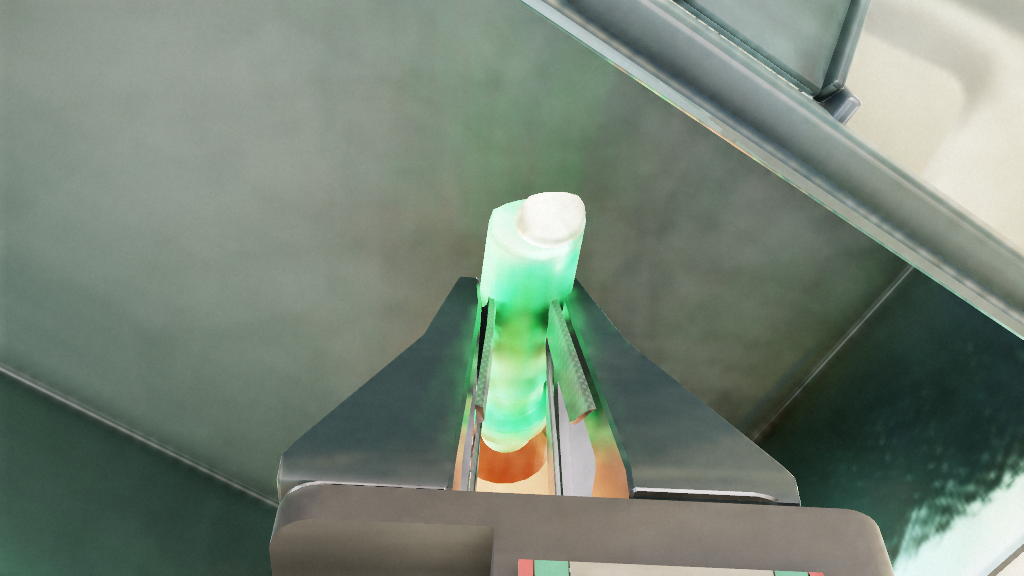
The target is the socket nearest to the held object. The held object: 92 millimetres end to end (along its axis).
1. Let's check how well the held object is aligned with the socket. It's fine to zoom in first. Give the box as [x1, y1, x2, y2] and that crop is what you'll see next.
[300, 206, 670, 576]
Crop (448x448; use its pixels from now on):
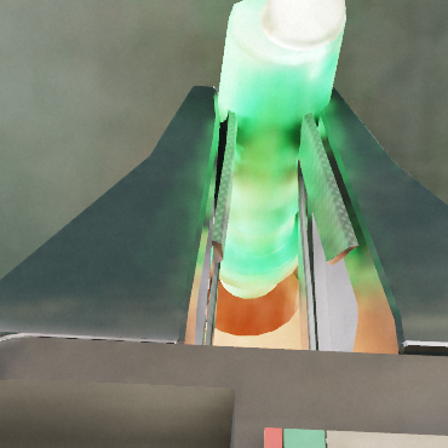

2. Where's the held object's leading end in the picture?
(250, 271)

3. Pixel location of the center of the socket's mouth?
(248, 294)

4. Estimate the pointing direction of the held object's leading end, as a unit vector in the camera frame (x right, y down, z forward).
[-0.06, 0.49, 0.87]

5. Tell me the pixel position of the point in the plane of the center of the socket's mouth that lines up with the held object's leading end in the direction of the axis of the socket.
(250, 276)

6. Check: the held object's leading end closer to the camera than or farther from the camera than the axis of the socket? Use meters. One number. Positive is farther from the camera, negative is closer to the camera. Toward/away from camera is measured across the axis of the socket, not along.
0.0044

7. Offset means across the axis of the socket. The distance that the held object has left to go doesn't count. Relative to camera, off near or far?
Far

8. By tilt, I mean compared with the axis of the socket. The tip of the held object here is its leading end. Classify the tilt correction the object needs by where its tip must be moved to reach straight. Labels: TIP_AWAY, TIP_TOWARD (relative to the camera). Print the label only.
TIP_TOWARD

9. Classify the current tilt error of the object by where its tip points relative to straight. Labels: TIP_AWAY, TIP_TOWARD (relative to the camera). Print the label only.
TIP_AWAY
